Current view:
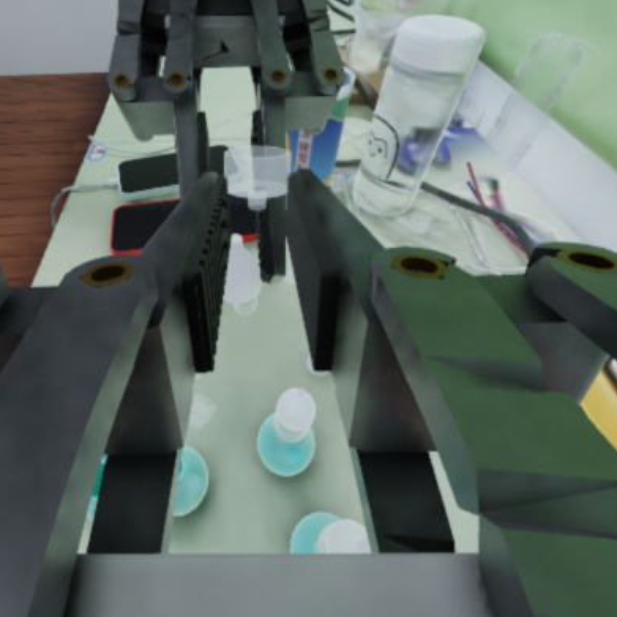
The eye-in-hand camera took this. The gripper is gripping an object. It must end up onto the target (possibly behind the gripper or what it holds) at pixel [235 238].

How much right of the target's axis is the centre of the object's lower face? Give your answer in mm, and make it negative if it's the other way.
7

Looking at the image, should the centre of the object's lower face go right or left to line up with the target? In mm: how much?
left, 7 mm

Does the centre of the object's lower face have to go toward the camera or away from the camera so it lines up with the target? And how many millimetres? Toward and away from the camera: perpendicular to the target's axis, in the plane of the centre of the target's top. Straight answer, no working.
away, 2 mm

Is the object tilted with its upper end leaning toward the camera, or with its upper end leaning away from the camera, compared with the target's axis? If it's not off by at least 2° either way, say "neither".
away

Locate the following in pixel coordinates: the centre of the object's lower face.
(257, 207)

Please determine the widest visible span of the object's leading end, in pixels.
17 px

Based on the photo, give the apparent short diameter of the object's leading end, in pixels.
6 px

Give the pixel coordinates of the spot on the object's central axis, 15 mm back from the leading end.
(257, 158)

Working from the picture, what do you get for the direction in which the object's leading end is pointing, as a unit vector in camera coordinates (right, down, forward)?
[0.00, 0.87, 0.49]

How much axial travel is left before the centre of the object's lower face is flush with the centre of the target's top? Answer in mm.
15 mm
